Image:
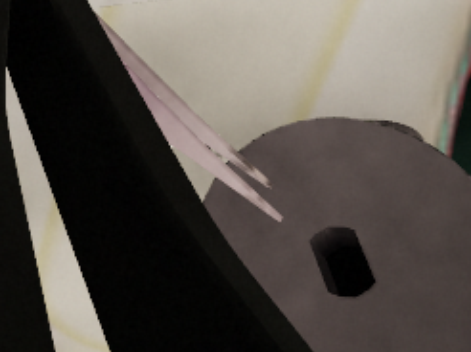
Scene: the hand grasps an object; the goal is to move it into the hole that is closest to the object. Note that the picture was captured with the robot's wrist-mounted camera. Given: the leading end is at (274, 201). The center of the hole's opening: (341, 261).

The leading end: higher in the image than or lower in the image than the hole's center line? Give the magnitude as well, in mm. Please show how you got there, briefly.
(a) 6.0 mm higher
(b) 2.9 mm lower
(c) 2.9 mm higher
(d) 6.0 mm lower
Leading end at (274, 201), hole at (341, 261)
Gap along the axis ≈ 16.3 mm
Pushed straight in, it lands at (294, 223)
Its miss has a component of 42.1 px up in the image
Scale that way ≈ 7.03 px/mm
Offset = 42.1 / 7.03 = 6.0 mm
So: a
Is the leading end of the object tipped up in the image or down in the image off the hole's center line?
down
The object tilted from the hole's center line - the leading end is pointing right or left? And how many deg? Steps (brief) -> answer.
Leading end at (274, 201)
30 mm back along its center line: (152, 103)
If it were straight, that would be at (222, 144)
The difference has a component of 66.8 px left
At about 8.78 px/mm, that's 66.8 / 8.78 = 7.6 mm
Its rear end leans asin(7.6 / 30) = 15° that way, so its leading end points right
So: 15 degrees right
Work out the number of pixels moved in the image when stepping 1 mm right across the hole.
7.3
